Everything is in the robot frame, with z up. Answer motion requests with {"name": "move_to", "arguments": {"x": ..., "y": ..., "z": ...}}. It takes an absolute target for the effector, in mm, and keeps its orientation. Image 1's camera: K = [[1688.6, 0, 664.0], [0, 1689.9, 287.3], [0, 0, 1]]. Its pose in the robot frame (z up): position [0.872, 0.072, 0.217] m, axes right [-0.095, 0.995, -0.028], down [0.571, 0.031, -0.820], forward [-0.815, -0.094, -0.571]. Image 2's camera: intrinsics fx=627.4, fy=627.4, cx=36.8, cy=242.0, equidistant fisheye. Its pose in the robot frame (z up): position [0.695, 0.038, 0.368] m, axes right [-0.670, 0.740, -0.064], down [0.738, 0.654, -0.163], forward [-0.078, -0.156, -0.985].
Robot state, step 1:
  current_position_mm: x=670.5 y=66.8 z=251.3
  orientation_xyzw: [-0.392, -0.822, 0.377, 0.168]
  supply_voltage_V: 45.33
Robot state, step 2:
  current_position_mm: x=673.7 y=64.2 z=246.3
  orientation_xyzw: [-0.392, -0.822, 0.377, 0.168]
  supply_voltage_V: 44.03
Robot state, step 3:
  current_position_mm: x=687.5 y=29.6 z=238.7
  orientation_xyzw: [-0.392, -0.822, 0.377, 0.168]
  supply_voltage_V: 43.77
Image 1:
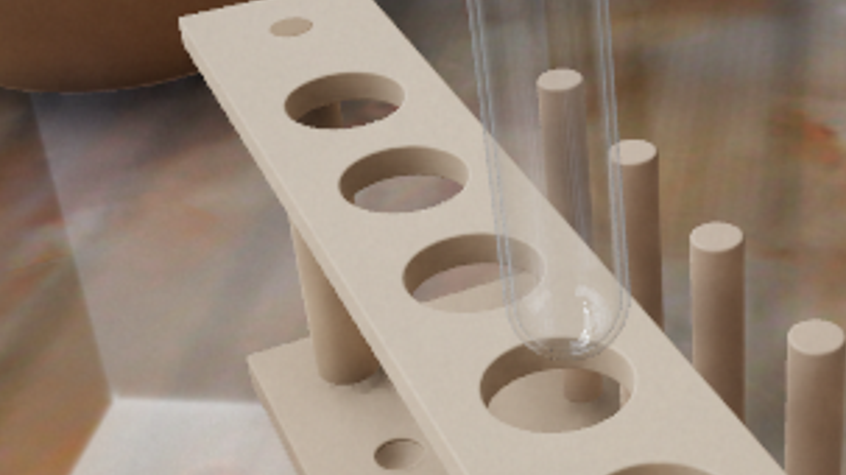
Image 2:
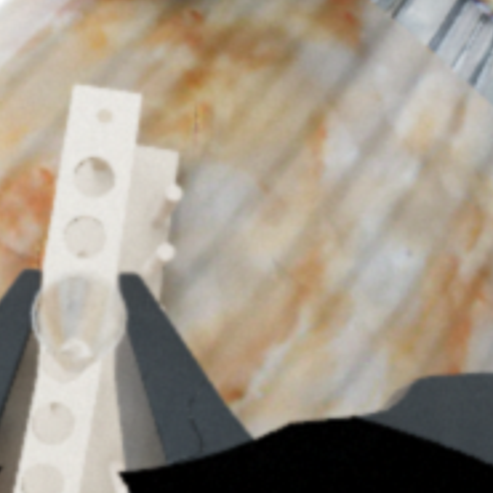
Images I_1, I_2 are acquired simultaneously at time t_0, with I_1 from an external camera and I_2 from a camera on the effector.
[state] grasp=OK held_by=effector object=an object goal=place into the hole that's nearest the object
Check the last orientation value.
[-0.392, -0.822, 0.377, 0.168]
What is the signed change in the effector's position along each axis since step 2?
x=13.8 y=-34.6 z=-7.6
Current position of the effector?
x=687.5 y=29.6 z=238.7
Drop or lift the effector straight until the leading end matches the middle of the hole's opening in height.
{"name": "move_to", "arguments": {"x": 687.5, "y": 29.6, "z": 237.2}}
